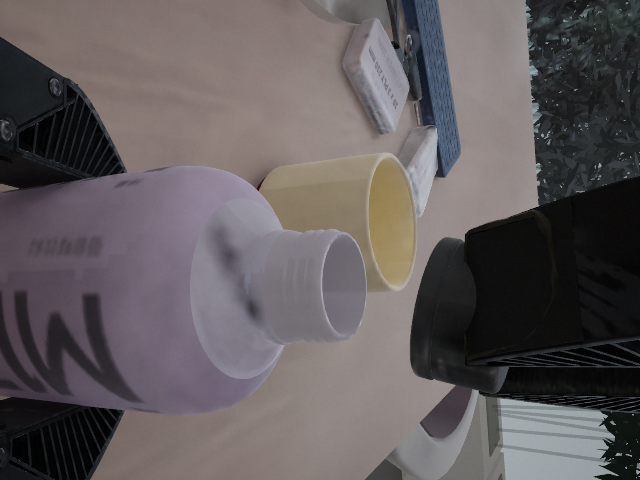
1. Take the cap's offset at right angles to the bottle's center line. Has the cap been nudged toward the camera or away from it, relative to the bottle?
Away from it
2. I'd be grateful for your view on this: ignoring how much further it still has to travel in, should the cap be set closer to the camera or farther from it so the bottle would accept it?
closer
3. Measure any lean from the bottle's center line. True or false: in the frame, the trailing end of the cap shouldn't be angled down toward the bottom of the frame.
True
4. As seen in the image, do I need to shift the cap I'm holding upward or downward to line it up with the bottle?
upward
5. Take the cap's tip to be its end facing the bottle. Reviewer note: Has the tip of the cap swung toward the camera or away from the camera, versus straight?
The tip has swung 4.4° toward the camera.
